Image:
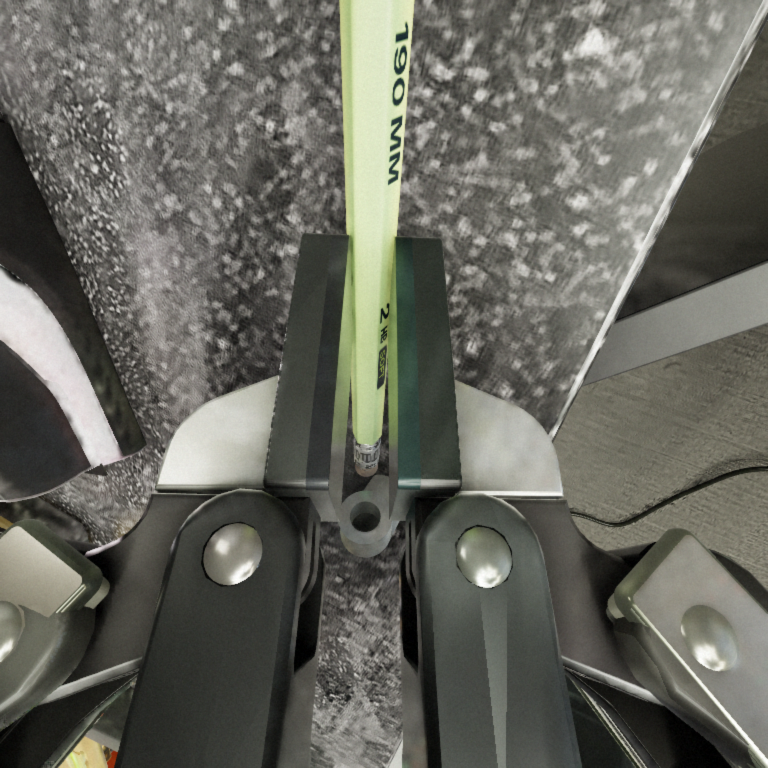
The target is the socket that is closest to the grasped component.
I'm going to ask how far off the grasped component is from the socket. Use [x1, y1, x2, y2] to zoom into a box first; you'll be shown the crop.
[290, 390, 450, 550]
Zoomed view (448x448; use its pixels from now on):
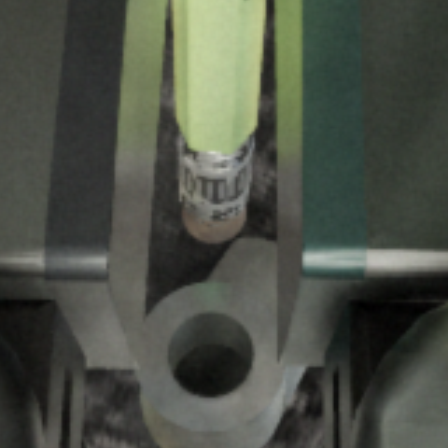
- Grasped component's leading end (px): (214, 215)
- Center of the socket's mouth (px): (210, 353)
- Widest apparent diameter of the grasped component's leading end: 64 px
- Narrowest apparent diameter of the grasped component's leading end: 58 px
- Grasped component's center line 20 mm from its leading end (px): (216, 117)
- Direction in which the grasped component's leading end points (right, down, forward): [-0.04, 0.62, 0.78]
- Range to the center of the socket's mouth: 13.6 cm
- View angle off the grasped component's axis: 27°
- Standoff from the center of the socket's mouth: 15.5 mm
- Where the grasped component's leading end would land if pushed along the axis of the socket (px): (215, 274)
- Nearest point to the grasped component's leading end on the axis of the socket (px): (208, 301)
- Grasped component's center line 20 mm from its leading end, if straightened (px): (211, 120)
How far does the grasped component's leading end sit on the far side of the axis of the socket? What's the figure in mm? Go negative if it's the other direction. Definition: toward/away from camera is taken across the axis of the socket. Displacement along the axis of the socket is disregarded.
9.4
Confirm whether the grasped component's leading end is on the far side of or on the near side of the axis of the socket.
Far side
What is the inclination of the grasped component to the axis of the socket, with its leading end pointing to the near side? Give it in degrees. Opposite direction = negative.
1
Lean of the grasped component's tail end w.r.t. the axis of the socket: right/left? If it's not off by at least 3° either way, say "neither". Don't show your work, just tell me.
neither
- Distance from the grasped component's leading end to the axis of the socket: 9.5 mm
